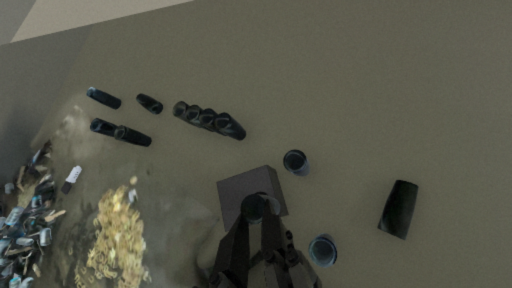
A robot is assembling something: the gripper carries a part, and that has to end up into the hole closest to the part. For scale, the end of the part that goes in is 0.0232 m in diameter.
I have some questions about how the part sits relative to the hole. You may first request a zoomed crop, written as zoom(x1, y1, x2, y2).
zoom(230, 160, 330, 260)
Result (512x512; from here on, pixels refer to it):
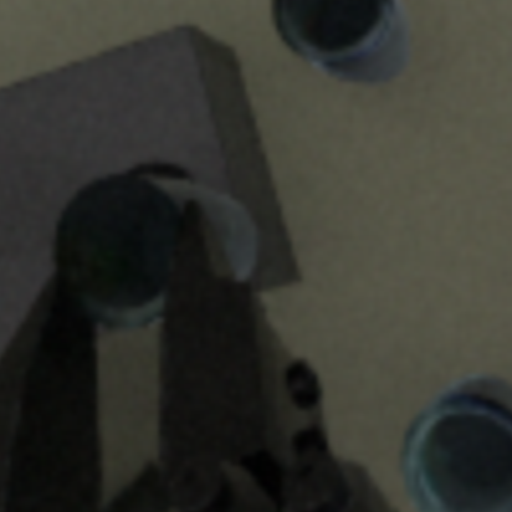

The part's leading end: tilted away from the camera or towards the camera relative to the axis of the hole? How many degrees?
0°

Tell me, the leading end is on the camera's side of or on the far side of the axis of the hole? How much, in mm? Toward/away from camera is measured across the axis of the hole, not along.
13.2 mm to the camera's side

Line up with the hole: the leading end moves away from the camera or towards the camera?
away
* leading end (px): (213, 241)
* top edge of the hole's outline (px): (155, 161)
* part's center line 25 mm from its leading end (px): (174, 245)
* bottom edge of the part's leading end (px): (214, 291)
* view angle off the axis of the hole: 20°
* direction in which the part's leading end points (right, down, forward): [0.35, 0.25, 0.90]
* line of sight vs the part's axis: 17°

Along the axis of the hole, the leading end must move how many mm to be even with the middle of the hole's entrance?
Can't tell exactly from this far: roughly 0 to 19 mm. A closer look would help.
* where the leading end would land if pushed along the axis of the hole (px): (216, 241)
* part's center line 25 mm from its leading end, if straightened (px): (174, 242)
